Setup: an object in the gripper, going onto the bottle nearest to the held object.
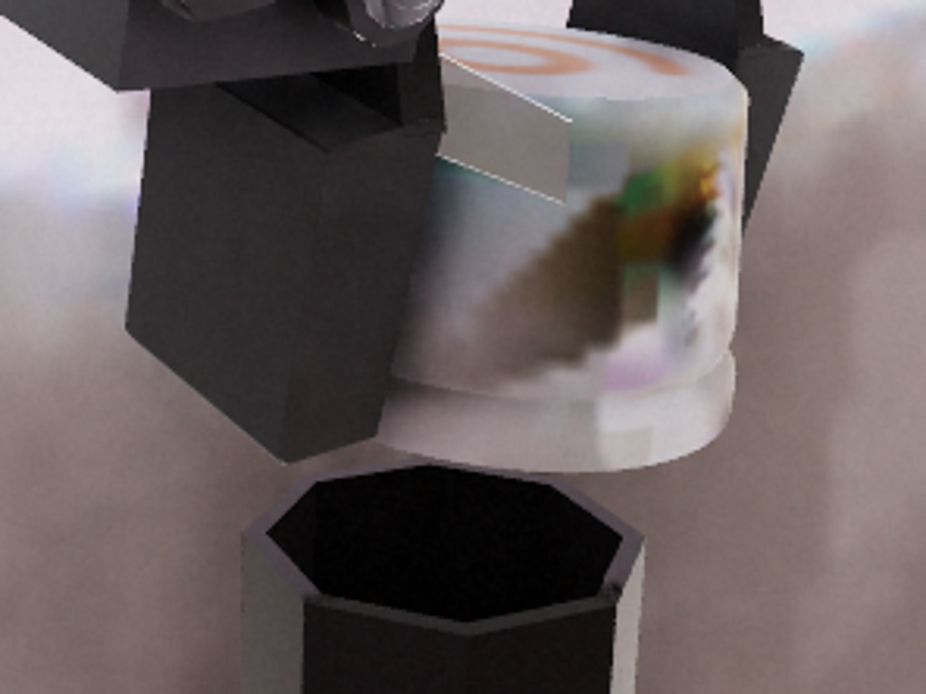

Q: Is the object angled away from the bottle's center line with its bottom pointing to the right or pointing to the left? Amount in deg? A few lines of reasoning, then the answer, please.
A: Bottom at (485, 370)
20 mm back along its center line: (512, 70)
If it were straight, that would be at (499, 67)
The difference has a component of 13.2 px to the right
At about 16.09 px/mm, that's 13.2 / 16.09 = 0.8 mm
Its upper end leans asin(0.8 / 20) = 2° that way, so its bottom points to the left
Final answer: 2° left
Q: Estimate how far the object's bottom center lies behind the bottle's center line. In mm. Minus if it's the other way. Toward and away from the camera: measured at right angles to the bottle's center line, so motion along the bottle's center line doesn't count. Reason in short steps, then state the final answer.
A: Bottom at (485, 370), bottle at (447, 534)
Gap along the axis ≈ 10.5 mm
Pushed straight on, it lands at (477, 519)
Its miss has a component of 16.9 px away from the viewer
Scale that way ≈ 6.41 px/mm
Offset = 16.9 / 6.41 = 2.6 mm
Final answer: +2.6
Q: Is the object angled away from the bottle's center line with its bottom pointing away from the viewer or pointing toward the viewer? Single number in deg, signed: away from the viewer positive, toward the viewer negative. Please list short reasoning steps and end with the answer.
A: If it were straight, the object would be seen about 71° from end-on
It's seen about 69° from end-on
Its upper end leans 71 - 69 = 2° toward the viewer, so its bottom points away from the viewer
Final answer: +2
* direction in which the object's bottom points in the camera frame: [-0.06, 0.96, 0.26]
